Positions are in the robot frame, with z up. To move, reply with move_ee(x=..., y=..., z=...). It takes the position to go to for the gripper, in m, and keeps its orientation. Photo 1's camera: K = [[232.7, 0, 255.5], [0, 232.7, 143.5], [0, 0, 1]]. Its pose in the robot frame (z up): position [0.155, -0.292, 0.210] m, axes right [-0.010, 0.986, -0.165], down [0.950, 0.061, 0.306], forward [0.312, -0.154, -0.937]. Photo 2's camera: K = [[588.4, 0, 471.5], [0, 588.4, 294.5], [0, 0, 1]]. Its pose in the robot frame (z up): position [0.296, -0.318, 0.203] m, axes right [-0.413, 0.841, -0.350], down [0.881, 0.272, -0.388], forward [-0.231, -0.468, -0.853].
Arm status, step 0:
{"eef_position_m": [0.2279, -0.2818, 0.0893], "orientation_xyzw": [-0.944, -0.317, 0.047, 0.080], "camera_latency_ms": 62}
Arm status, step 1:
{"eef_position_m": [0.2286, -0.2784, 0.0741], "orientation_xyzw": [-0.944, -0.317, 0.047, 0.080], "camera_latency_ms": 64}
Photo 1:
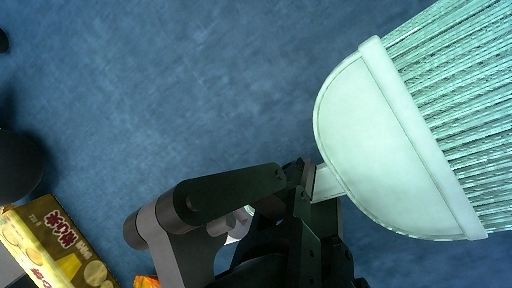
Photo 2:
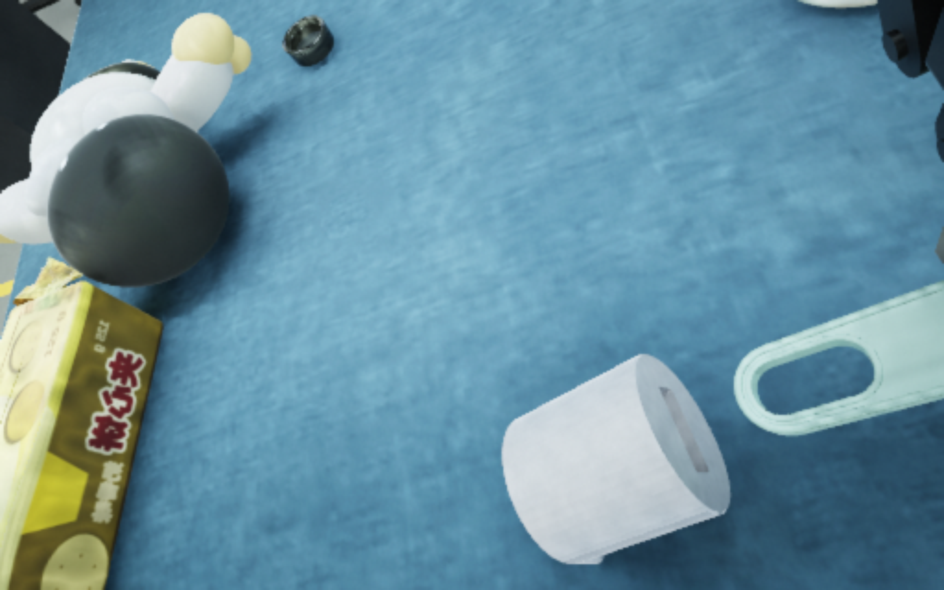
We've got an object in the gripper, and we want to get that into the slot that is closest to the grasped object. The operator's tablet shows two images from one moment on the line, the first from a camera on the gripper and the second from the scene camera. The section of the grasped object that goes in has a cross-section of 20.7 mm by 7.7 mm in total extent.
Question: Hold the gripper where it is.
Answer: move_ee(x=0.2286, y=-0.2784, z=0.0741)

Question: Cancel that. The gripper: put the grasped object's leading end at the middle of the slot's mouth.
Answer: move_ee(x=0.2381, y=-0.2885, z=0.0687)
